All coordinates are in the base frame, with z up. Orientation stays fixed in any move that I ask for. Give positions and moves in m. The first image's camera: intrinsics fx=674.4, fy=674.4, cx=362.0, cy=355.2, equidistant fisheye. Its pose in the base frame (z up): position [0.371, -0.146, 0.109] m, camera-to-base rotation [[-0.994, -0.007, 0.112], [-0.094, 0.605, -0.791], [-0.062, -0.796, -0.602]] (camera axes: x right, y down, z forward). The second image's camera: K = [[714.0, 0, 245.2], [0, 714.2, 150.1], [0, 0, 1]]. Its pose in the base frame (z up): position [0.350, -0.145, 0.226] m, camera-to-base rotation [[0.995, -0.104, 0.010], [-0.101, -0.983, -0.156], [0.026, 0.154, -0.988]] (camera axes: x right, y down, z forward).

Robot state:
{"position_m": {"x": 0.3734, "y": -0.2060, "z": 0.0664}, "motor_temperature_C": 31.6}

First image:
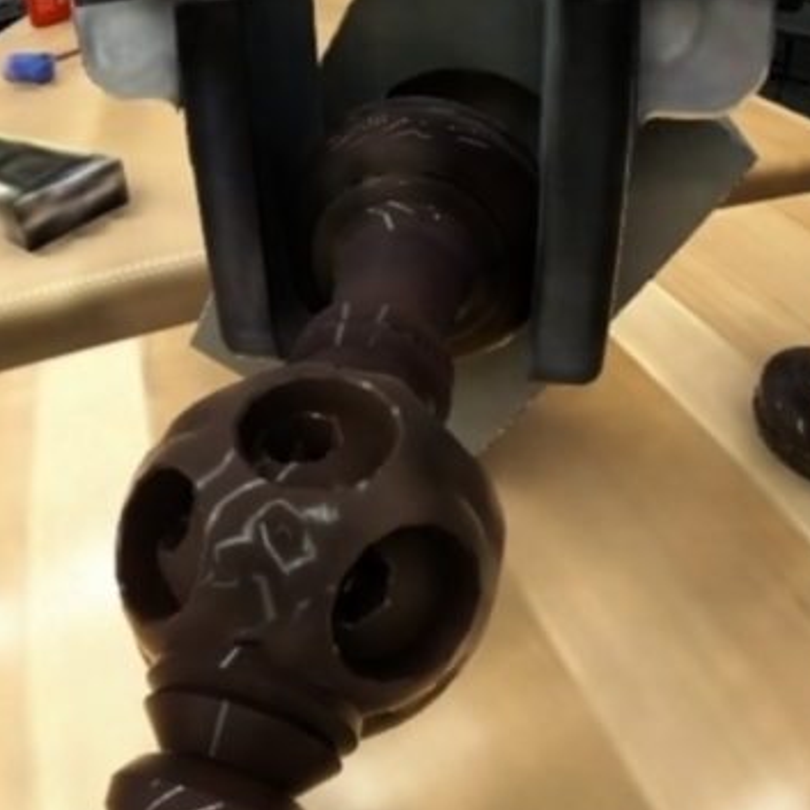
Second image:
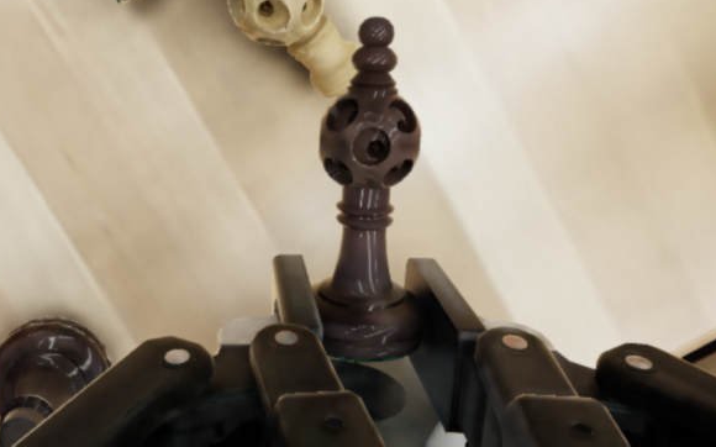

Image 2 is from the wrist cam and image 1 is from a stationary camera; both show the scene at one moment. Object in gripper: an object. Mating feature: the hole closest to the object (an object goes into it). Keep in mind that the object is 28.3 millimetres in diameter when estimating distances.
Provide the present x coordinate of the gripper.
0.3734
